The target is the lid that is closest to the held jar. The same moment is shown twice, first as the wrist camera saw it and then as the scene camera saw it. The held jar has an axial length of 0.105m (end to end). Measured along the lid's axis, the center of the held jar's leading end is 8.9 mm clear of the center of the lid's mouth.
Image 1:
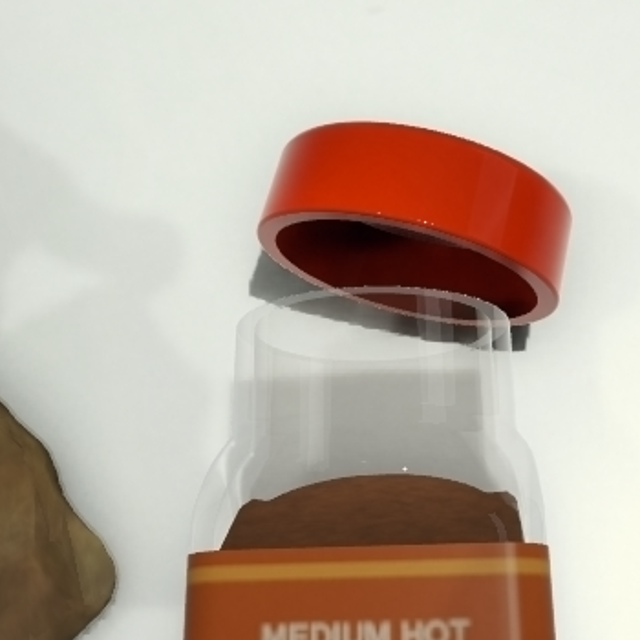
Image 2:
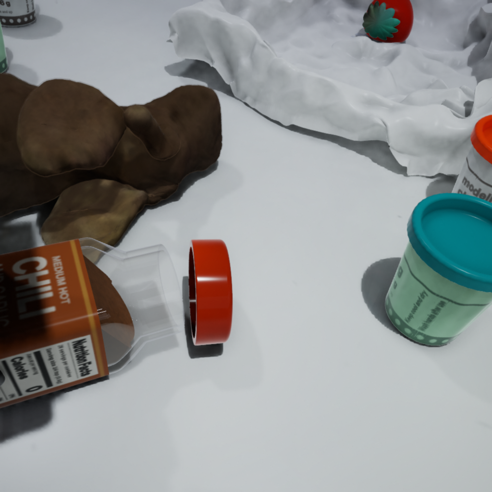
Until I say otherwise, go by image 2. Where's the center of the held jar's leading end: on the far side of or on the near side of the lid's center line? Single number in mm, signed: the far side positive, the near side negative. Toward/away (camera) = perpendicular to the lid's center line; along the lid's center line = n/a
+1.1
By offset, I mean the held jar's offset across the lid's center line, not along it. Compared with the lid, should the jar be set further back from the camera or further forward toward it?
Further forward
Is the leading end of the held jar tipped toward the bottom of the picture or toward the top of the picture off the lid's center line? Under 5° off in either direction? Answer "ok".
up
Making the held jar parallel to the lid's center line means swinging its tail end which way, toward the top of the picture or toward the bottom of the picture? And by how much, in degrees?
11.5° up
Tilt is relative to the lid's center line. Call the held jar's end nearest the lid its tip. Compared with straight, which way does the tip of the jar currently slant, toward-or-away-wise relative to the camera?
Away from the camera
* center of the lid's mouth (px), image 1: (404, 272)
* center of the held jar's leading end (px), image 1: (372, 327)
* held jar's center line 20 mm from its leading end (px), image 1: (374, 476)
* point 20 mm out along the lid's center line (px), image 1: (370, 411)
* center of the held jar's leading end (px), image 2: (170, 287)
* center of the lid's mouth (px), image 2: (192, 291)
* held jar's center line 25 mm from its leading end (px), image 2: (109, 303)
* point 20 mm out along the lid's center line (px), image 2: (143, 294)
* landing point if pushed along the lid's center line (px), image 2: (192, 286)
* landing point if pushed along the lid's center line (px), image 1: (388, 267)
